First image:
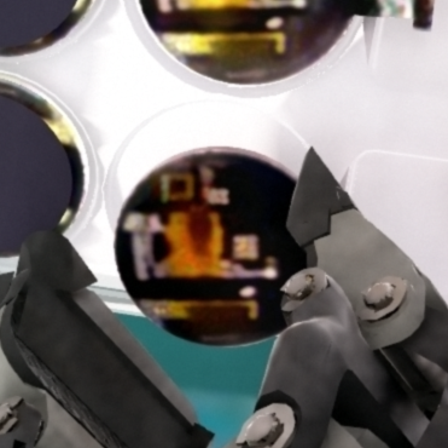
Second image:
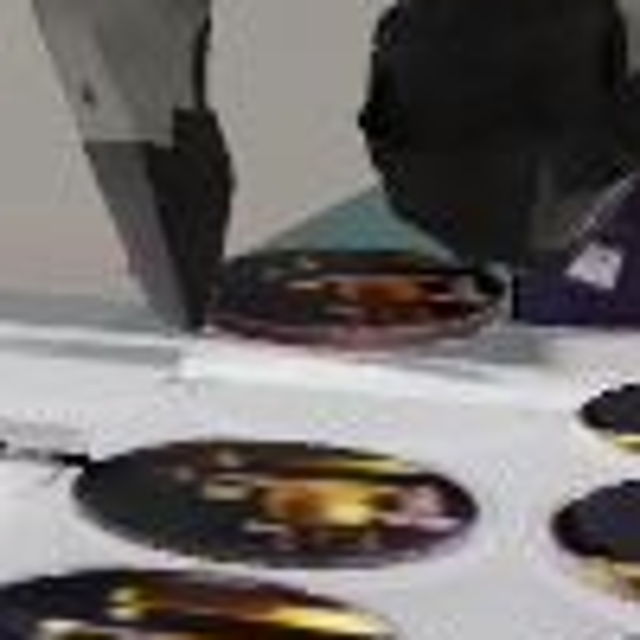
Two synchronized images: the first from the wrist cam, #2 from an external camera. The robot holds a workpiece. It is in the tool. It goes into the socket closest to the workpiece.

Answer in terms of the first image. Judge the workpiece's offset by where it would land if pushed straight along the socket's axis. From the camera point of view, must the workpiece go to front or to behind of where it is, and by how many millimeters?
To front, 3.3 mm

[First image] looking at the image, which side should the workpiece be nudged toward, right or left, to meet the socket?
left

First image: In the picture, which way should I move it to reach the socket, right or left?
left

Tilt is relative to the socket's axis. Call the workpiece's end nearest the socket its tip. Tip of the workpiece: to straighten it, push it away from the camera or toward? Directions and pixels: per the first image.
Toward
